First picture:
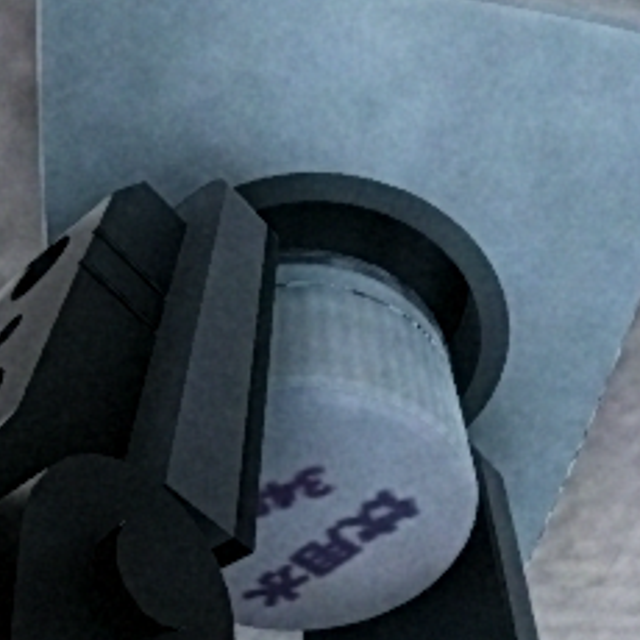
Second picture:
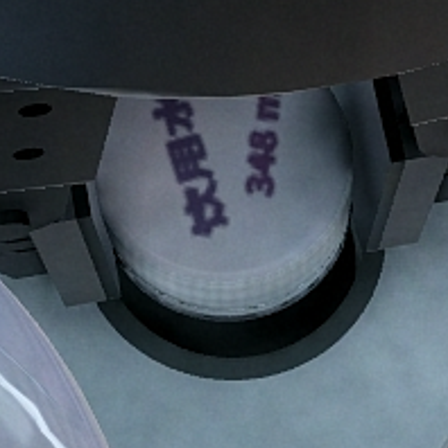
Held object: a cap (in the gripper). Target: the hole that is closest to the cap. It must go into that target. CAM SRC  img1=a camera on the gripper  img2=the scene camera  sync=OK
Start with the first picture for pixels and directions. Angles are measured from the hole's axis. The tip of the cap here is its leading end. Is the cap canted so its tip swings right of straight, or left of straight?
Left
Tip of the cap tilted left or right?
Left
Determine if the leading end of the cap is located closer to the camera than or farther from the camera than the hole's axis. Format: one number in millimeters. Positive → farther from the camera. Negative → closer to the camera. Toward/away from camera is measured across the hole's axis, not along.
2.2
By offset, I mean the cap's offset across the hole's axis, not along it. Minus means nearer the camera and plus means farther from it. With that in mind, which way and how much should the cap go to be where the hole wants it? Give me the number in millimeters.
-2.2 mm
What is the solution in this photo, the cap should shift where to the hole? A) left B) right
B
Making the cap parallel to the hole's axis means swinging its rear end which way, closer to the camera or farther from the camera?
farther
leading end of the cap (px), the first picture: [293, 387]
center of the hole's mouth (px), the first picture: [317, 348]
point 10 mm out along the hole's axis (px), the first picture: [313, 413]
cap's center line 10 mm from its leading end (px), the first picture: [297, 455]
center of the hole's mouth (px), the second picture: [232, 230]
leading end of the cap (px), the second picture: [227, 198]
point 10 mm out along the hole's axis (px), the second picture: [234, 204]
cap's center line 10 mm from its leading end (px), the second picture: [227, 178]
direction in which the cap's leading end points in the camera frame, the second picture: [-0.08, 0.23, 0.97]
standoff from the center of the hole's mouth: 3.9 mm
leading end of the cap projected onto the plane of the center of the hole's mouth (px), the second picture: [226, 209]
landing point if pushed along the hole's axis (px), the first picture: [296, 363]
